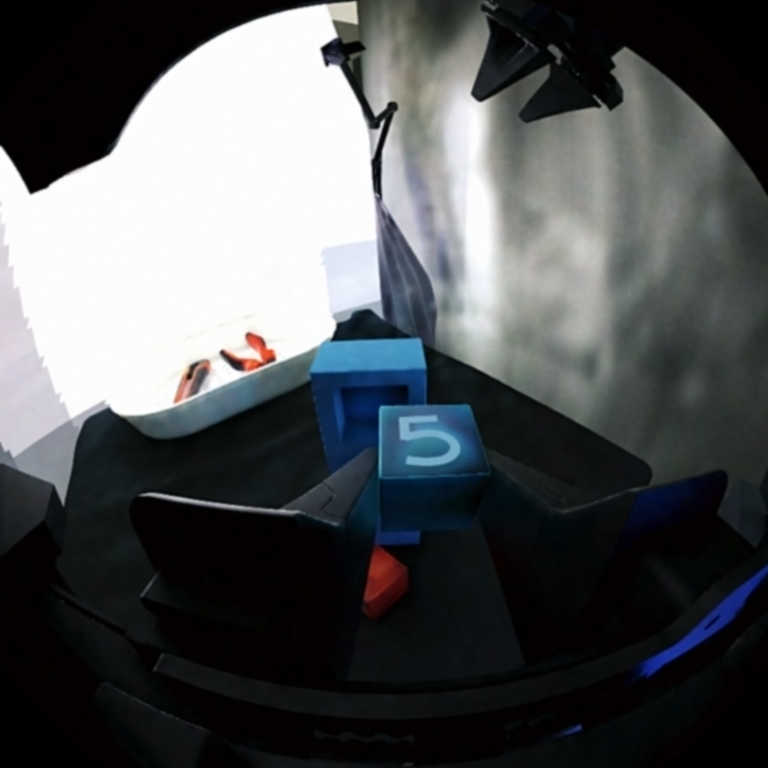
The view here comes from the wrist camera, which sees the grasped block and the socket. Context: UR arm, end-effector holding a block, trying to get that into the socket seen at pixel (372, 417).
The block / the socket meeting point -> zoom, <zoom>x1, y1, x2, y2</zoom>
<zoom>290, 260, 560, 530</zoom>
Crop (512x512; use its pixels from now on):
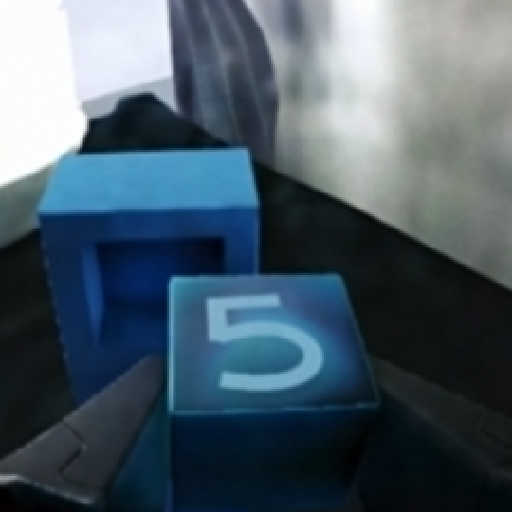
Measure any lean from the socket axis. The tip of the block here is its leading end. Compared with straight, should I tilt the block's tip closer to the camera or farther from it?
Farther from the camera.
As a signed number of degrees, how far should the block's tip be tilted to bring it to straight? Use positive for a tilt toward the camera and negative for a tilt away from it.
-4°
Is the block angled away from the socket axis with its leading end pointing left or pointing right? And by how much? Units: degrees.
left, 1°
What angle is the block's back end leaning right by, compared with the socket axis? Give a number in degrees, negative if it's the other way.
1
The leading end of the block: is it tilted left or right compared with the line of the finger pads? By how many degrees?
left, 1°
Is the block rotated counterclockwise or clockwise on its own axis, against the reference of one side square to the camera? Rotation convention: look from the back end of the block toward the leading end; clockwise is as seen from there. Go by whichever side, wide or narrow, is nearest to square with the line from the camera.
clockwise
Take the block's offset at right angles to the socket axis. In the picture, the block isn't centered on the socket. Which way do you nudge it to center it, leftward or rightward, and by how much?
Leftward, 20 mm
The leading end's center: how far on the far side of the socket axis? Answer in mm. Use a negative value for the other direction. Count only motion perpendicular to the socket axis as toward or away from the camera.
-11
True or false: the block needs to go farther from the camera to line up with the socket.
True
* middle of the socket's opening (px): (156, 297)
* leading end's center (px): (250, 335)
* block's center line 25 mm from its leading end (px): (265, 444)
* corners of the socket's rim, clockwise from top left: (78, 241), (225, 236), (225, 347), (96, 350)
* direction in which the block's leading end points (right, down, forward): [-0.01, -0.58, 0.82]
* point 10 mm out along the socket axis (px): (154, 325)
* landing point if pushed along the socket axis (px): (241, 257)
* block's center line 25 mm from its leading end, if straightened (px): (261, 438)
